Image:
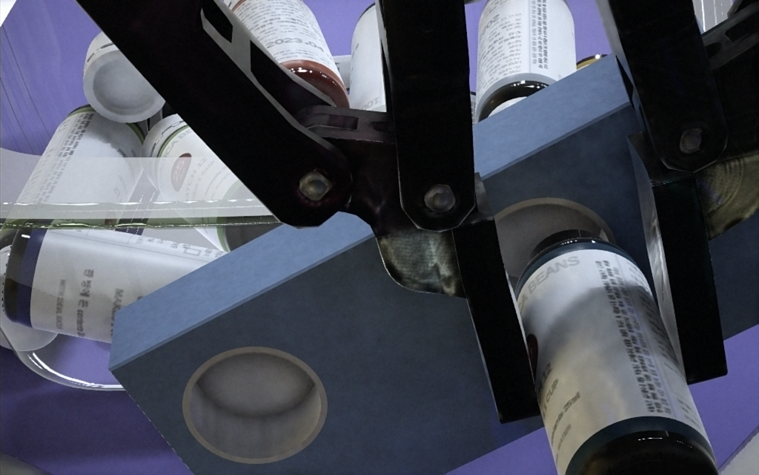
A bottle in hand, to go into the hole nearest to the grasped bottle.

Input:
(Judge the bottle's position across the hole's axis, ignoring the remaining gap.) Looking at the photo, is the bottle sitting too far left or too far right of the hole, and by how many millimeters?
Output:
Too far right, 4.5 mm

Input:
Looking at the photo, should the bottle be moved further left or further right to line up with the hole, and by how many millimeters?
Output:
Further left, 4.5 mm

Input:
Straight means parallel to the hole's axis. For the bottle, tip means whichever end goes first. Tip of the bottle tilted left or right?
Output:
Left

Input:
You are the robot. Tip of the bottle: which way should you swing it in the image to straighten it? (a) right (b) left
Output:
a
